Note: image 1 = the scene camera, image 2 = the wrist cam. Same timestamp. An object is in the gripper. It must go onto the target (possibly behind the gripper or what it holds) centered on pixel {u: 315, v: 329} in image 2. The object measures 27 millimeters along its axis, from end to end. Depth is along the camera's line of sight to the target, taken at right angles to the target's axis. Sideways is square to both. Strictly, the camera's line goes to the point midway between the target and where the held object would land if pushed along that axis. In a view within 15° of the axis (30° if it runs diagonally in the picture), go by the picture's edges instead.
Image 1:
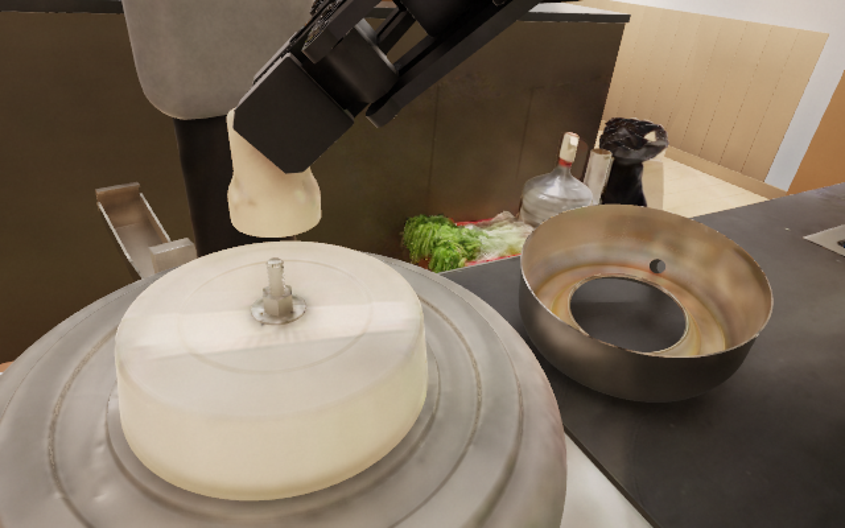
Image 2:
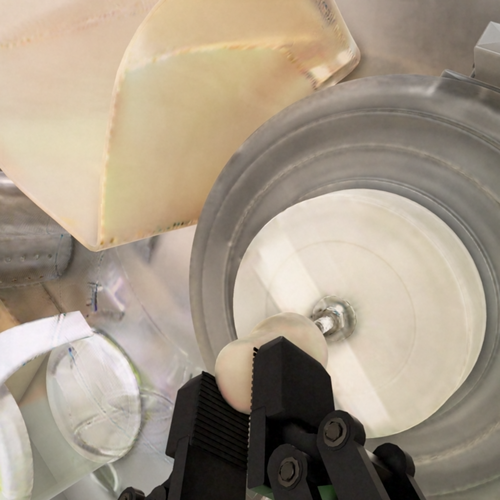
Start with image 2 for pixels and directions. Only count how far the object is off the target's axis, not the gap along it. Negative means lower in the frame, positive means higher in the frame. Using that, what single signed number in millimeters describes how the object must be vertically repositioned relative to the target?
+1.6 mm

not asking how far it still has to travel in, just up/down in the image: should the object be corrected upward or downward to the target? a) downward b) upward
b

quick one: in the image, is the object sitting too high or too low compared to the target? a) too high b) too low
b

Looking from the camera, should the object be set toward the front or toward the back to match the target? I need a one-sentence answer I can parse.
It should be set toward the front.
